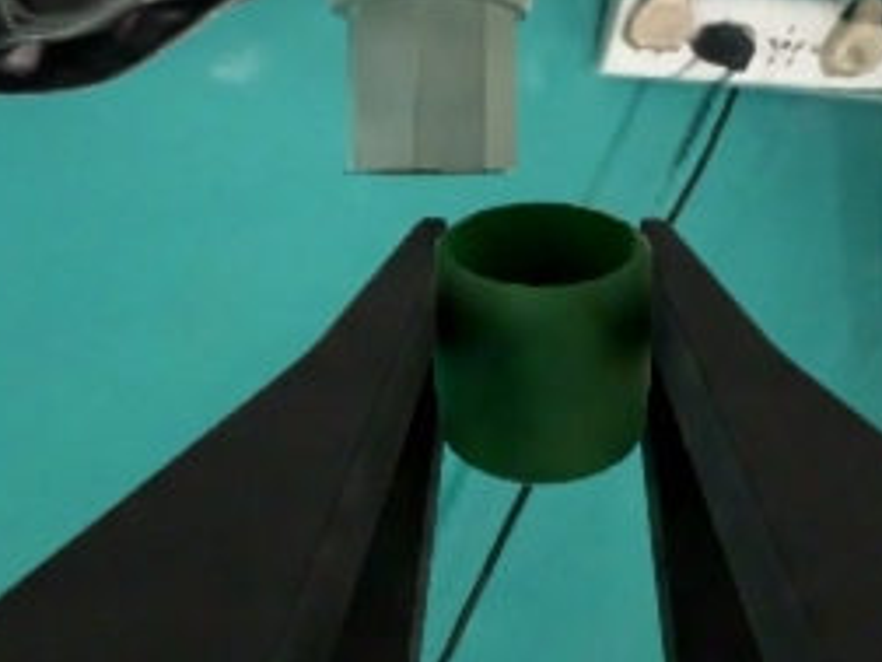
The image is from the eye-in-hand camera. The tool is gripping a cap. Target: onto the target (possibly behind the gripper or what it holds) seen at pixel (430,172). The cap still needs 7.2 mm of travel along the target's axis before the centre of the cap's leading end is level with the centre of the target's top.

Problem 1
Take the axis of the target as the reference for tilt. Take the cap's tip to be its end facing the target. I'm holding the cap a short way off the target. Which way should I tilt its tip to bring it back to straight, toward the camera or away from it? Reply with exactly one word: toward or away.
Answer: away
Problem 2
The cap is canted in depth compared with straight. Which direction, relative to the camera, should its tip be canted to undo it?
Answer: Away from the camera
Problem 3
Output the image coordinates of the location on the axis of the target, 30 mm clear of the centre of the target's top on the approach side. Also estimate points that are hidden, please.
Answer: (429, 470)
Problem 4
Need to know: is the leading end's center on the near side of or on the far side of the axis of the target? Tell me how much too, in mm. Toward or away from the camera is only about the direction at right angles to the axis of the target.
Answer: Hard to tell from this view: somewhere between 16.0 mm to the near side and 5.0 mm to the far side. A closer look or another angle would help.
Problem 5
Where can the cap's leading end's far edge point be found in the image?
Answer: (536, 196)
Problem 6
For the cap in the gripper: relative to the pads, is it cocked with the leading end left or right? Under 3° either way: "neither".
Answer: neither
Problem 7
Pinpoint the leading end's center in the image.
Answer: (542, 240)
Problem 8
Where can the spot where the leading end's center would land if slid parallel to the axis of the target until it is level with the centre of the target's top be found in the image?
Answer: (541, 170)
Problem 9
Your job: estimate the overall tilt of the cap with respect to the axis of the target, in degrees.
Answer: 24.9°
